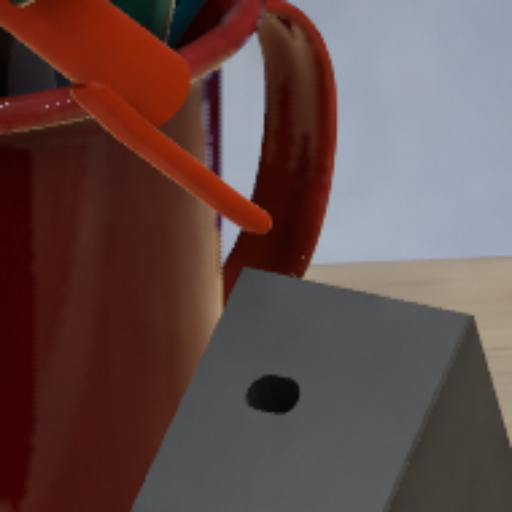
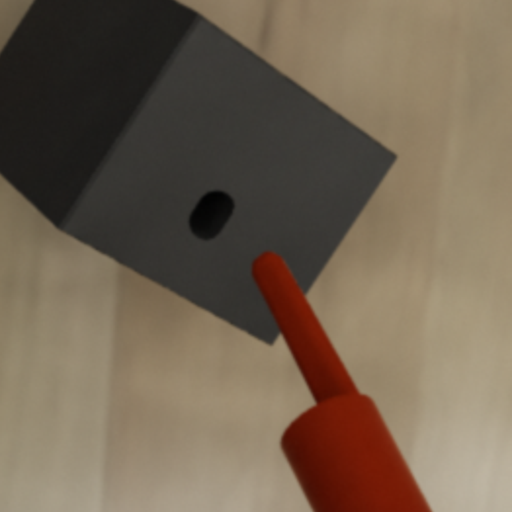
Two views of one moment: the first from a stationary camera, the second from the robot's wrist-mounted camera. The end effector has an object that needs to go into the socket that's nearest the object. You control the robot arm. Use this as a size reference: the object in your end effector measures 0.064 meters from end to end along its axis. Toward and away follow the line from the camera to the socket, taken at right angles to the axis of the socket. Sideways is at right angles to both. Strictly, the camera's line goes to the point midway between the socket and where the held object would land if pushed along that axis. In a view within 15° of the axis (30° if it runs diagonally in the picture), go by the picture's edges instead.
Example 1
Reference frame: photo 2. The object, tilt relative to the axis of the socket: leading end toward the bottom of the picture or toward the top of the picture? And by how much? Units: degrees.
up, 20°
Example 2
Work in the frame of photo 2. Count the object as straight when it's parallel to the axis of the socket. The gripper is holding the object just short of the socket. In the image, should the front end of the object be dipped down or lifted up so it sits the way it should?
down
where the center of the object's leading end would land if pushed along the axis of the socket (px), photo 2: (167, 184)
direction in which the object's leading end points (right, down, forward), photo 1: [0.54, 0.41, 0.73]
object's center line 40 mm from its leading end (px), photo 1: (47, 62)
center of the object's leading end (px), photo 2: (262, 257)
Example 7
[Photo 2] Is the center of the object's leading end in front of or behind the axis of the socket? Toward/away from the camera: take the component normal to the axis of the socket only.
in front
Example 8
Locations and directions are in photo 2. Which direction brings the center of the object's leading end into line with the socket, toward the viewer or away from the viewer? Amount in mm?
away, 7.6 mm
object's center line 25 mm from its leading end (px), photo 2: (366, 454)
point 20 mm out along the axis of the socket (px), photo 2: (298, 282)
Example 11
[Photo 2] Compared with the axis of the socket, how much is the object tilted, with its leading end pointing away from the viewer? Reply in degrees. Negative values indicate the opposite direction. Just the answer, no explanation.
-15
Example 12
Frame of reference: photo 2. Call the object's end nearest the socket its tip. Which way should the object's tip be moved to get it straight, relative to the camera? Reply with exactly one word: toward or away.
away
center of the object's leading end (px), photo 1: (264, 227)
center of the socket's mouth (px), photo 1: (273, 394)
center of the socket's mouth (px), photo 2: (211, 214)
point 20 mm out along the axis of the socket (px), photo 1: (239, 291)
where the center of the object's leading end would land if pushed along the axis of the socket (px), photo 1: (300, 341)
